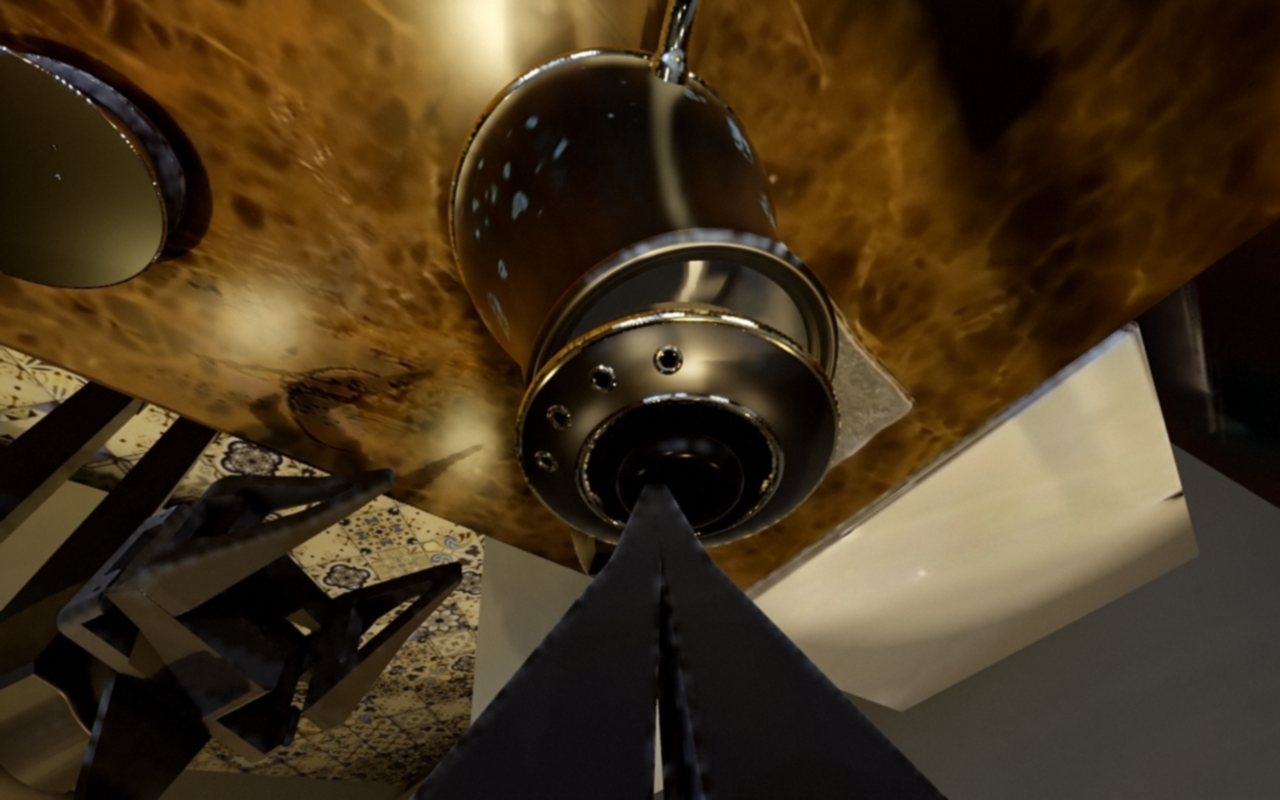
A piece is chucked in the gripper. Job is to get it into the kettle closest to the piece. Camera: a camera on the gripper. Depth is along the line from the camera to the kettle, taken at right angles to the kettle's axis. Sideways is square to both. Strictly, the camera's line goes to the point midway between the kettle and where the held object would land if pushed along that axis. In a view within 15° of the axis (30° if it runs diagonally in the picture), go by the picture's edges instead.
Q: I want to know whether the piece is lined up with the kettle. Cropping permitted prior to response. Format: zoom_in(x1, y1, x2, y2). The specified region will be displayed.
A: zoom_in(150, 90, 860, 800)
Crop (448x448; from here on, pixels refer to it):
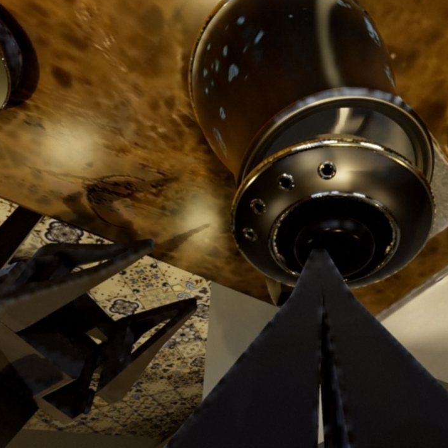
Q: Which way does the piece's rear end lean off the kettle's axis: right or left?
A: left
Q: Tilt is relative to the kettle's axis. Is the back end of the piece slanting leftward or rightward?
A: It slants leftward.
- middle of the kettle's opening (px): (340, 192)
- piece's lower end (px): (330, 206)
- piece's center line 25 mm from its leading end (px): (334, 250)
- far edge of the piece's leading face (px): (352, 256)
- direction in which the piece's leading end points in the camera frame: [-0.01, -0.62, 0.79]
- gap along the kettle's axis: 7.7 mm
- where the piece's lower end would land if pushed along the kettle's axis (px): (325, 196)
